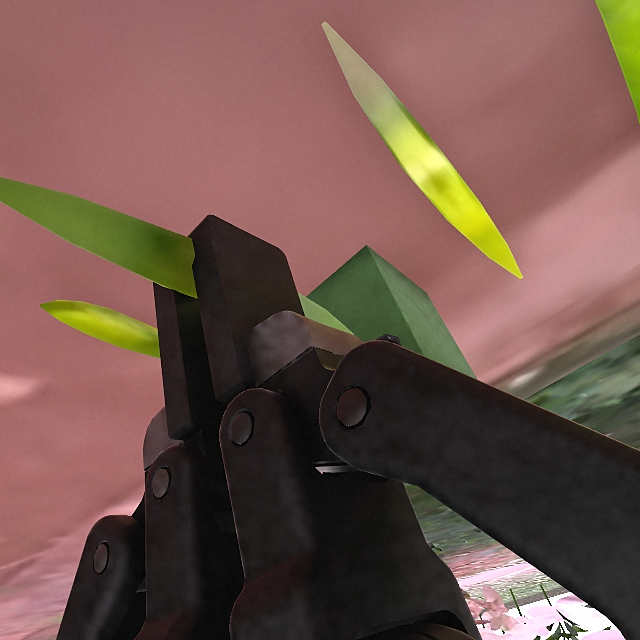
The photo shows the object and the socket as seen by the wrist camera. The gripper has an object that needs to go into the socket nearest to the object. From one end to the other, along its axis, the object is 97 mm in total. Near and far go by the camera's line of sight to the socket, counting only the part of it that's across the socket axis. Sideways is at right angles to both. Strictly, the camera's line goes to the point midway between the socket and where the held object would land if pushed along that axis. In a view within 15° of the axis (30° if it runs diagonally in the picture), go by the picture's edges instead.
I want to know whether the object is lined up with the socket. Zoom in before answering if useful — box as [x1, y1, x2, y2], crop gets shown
[270, 250, 420, 400]
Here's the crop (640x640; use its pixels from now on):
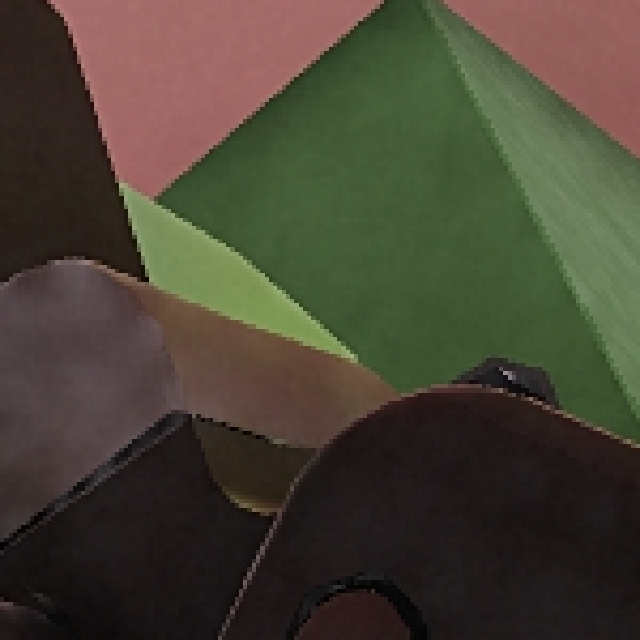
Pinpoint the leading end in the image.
[354, 365]
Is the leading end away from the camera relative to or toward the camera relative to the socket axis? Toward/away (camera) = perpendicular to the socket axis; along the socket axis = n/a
Toward
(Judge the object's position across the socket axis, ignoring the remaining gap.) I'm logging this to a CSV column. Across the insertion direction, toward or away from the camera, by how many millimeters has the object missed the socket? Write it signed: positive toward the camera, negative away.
2
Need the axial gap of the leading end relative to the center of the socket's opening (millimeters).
18
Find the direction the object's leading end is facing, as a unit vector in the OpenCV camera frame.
[0.62, 0.26, 0.74]
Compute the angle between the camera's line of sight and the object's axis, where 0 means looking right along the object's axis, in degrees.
38
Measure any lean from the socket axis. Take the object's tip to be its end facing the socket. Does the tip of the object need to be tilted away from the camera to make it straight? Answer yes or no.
no
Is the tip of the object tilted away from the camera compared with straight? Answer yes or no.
yes
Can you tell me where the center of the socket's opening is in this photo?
[487, 440]
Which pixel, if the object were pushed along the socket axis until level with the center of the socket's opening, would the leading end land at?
[504, 448]
